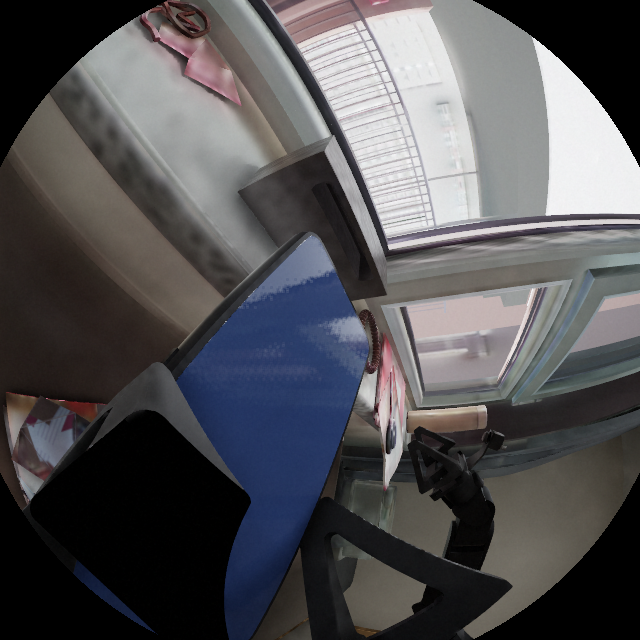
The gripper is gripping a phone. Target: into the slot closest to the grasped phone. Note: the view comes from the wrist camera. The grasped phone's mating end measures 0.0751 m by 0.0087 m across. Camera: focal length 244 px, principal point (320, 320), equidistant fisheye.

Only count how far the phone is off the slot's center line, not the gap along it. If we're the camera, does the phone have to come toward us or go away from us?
toward us
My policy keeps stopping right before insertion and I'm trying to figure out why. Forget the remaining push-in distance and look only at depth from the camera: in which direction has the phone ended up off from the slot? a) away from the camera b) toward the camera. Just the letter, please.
a
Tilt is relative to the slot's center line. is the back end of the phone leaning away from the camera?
no
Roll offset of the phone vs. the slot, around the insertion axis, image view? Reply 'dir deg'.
ccw 6
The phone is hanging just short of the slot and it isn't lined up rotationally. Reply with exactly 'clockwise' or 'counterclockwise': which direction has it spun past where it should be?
counterclockwise
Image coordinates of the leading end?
(341, 293)
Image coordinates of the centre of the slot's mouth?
(347, 237)
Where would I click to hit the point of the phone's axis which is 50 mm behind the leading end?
(301, 370)
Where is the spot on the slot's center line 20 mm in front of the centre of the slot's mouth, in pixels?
(343, 258)
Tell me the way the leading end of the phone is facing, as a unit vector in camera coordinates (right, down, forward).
[0.34, -0.62, 0.70]
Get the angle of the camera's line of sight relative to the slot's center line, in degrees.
36°
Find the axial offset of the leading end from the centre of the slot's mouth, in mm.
42.5 mm
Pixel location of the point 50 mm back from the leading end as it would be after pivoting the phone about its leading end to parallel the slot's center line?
(326, 389)
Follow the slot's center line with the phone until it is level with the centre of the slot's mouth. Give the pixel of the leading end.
(348, 242)
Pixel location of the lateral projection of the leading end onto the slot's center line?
(339, 288)
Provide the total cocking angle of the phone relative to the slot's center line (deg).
17°
